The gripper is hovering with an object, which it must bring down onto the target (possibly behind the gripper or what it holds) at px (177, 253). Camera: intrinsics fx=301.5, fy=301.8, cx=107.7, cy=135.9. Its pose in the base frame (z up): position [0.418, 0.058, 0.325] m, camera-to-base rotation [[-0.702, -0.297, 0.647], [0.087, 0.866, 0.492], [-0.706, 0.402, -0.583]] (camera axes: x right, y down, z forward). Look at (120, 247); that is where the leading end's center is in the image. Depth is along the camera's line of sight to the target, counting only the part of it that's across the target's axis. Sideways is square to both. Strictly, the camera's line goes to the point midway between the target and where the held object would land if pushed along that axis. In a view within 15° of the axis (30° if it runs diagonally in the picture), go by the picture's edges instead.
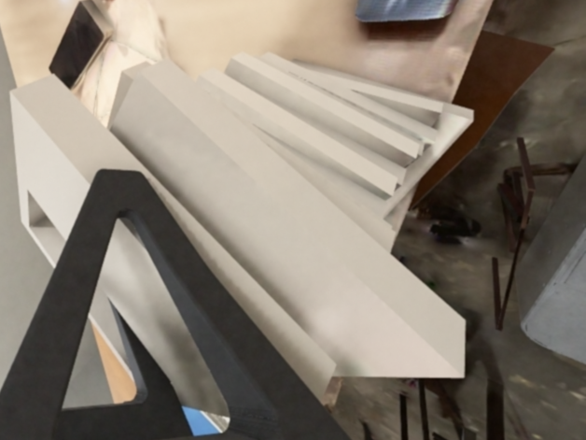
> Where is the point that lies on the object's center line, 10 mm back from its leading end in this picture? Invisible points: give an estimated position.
(104, 260)

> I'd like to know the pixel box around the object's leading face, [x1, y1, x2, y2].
[45, 73, 336, 367]

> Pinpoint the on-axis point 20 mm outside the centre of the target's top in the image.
(150, 283)

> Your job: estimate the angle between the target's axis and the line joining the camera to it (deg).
58

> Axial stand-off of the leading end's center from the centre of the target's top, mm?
15.1 mm

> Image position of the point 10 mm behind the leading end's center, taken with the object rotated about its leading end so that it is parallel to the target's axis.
(105, 260)

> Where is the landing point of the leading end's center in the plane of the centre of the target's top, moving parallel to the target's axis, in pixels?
(141, 228)

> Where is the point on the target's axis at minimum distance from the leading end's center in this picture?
(157, 275)

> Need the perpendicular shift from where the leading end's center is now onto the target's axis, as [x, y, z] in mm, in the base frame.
[-21.3, 1.3, 0.0]

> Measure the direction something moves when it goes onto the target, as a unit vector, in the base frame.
[0.00, 0.00, -1.00]

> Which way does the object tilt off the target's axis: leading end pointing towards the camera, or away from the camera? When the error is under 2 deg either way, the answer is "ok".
Towards

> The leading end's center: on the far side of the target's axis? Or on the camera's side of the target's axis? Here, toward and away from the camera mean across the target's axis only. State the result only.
Far side

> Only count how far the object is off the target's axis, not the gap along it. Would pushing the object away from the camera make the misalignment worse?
Yes

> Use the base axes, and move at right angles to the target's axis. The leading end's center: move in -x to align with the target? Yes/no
Yes

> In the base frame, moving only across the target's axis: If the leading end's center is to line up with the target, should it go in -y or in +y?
+y

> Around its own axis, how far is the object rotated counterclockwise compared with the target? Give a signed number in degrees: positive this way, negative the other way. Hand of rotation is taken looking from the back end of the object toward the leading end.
+4

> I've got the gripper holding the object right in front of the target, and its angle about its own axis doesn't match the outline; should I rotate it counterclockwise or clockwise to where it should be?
Rotate it 4° clockwise.
